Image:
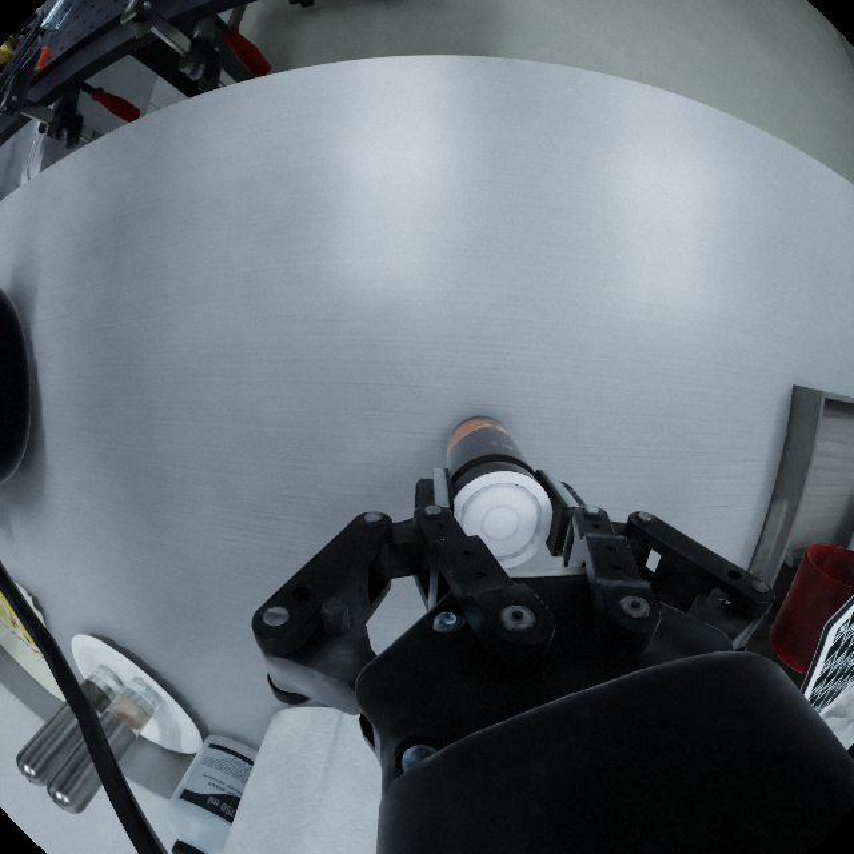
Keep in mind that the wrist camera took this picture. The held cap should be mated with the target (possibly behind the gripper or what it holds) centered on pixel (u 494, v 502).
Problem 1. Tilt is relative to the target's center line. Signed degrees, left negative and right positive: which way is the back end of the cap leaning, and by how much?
+4°

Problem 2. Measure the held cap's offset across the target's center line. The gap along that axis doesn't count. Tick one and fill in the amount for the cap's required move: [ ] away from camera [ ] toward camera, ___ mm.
Toward camera, 2 mm

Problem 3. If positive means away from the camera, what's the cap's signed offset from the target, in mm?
+2 mm
